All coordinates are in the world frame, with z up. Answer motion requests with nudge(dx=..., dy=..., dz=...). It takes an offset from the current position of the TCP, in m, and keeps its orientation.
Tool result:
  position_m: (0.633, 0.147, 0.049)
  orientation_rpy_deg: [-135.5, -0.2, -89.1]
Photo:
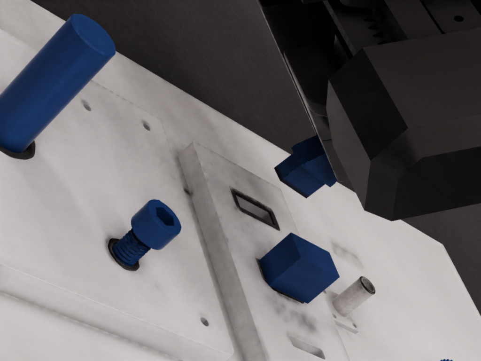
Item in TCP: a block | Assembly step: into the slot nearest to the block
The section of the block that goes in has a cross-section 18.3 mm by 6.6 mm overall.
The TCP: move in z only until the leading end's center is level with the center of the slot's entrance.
nudge(dx=0.000, dy=0.000, dz=-0.017)
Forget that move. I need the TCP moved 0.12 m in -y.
nudge(dx=0.000, dy=-0.120, dz=0.000)
